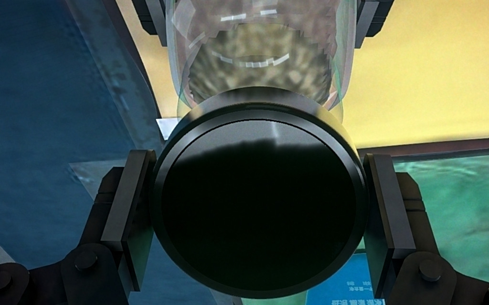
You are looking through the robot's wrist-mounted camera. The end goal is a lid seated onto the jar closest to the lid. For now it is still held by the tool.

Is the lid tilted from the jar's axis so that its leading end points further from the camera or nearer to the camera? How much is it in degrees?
27° further
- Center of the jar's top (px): (259, 99)
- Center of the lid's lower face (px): (259, 183)
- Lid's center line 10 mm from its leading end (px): (258, 197)
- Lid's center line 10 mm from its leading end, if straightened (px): (258, 209)
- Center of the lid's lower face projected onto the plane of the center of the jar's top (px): (260, 99)
